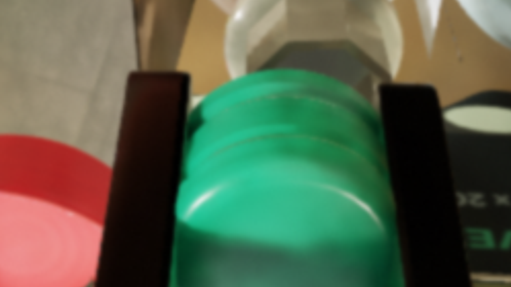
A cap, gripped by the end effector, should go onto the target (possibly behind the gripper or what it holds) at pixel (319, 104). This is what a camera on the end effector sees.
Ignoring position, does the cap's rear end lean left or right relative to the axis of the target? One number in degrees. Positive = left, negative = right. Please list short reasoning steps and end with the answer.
Leading end at [283, 153]
10 mm back along its center line: [284, 213]
If it were straight, that would be at [284, 207]
The difference has a component of 1.0 px left
At about 9.04 px/mm, that's 1.0 / 9.04 = 0.1 mm
Its rear end leans asin(0.1 / 10) = 1° that way, so its leading end points right
So: 1
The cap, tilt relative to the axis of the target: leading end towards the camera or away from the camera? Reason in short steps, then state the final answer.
If it were straight, the cap would be seen about 36° from end-on
It's seen about 41° from end-on
Its rear end leans 41 - 36 = 5° away from the camera, so its leading end points towards the camera
So: towards
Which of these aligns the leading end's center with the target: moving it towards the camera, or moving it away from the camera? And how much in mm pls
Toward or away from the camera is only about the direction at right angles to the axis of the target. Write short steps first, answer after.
Leading end at [283, 153], target at [319, 104]
Gap along the axis ≈ 10.2 mm
Pushed straight on, it lands at [282, 107]
Its miss has a component of 0.3 px away from the camera
Scale that way ≈ 6.51 px/mm
Offset = 0.3 / 6.51 = 0.0 mm
So: 0.0 mm
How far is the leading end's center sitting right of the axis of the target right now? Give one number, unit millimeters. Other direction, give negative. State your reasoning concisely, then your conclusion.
Leading end at [283, 153], target at [319, 104]
Gap along the axis ≈ 10.2 mm
Pushed straight on, it lands at [282, 107]
Its miss has a component of 37.2 px left
Scale that way ≈ 7.65 px/mm
Offset = 37.2 / 7.65 = 4.9 mm
So: -4.9
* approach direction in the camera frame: [-0.05, -0.38, 0.92]
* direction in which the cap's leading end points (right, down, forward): [-0.04, -0.46, 0.89]
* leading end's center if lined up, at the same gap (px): [323, 150]
